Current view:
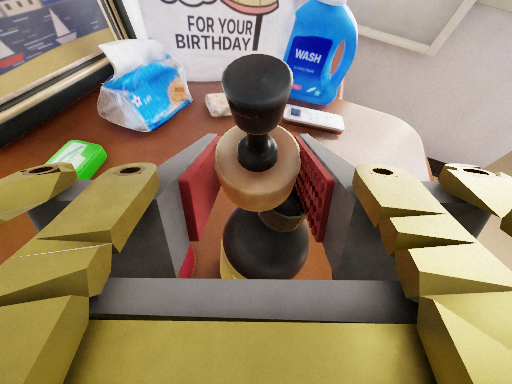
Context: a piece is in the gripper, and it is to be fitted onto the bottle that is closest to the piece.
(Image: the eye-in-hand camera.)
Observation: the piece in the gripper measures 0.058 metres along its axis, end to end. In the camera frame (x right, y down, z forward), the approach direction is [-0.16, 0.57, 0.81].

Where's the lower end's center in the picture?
(257, 178)
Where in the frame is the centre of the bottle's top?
(288, 195)
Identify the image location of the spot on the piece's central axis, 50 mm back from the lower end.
(257, 99)
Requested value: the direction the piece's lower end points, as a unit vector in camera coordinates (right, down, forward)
[0.01, 0.40, 0.92]
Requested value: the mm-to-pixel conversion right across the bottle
1.7
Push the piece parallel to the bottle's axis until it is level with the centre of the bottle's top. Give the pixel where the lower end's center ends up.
(253, 194)
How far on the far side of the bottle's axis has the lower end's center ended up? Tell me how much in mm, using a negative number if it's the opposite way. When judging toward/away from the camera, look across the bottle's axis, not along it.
-8.6
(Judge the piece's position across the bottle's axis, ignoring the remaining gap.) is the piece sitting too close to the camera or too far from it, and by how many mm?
too close to the camera, 8.6 mm
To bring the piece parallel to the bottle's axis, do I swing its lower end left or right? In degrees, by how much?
left, 5°
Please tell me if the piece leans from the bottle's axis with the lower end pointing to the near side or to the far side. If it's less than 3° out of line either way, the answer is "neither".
far side
